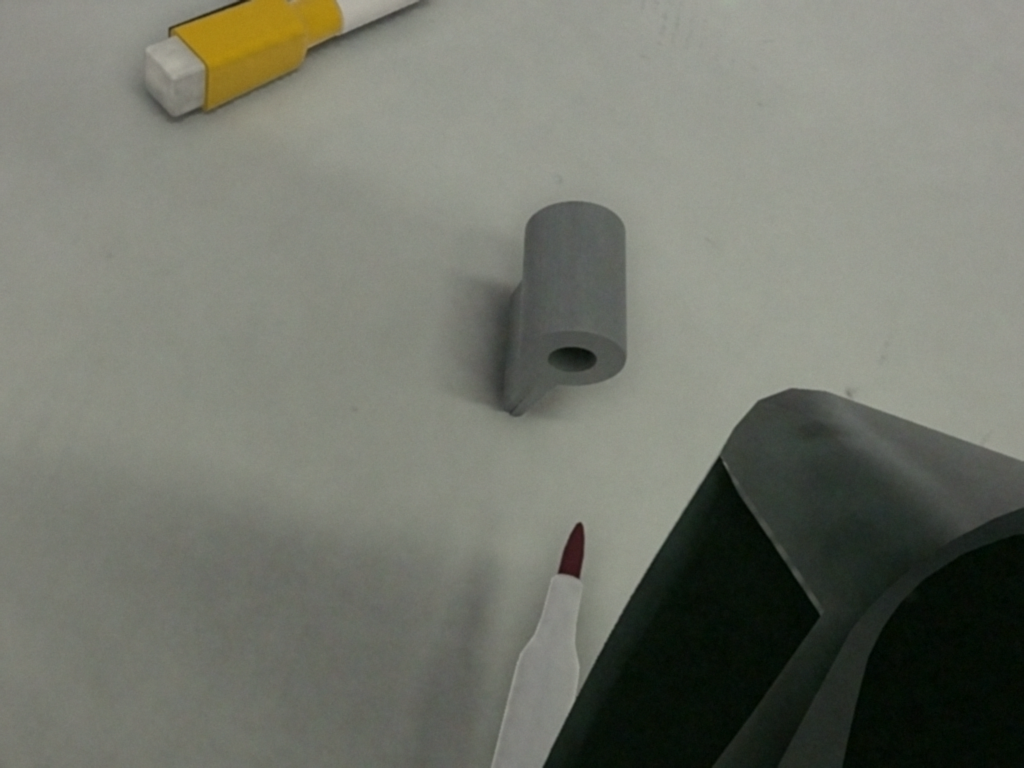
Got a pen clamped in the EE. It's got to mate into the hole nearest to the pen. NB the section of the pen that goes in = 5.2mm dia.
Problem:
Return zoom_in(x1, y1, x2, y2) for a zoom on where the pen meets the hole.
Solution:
zoom_in(300, 208, 860, 768)
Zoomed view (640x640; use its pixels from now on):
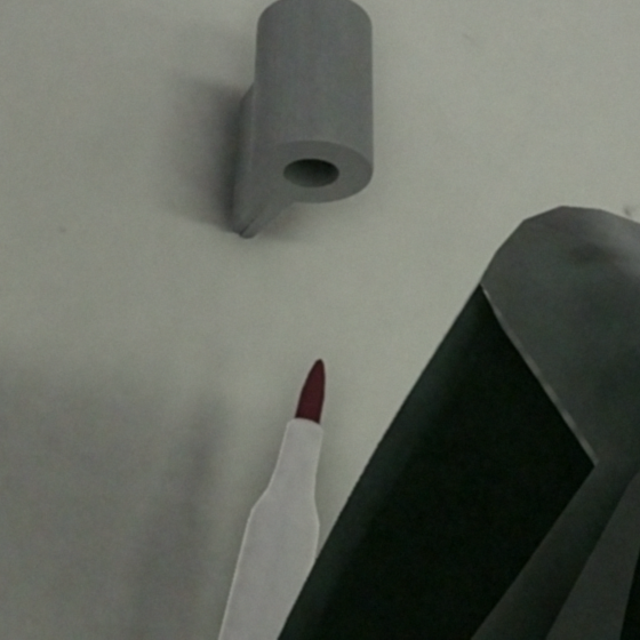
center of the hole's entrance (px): (311, 173)
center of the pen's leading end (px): (320, 359)
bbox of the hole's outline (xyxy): [283, 158, 339, 187]
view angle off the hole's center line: 59 degrees
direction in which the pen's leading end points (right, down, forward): [0.24, -0.85, 0.46]
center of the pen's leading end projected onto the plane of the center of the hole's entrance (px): (323, 173)
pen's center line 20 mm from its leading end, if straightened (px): (318, 512)
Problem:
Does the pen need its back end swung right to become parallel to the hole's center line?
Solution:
yes
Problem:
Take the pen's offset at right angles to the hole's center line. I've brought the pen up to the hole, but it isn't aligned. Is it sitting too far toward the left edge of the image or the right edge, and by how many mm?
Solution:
The right edge, 1.7 mm
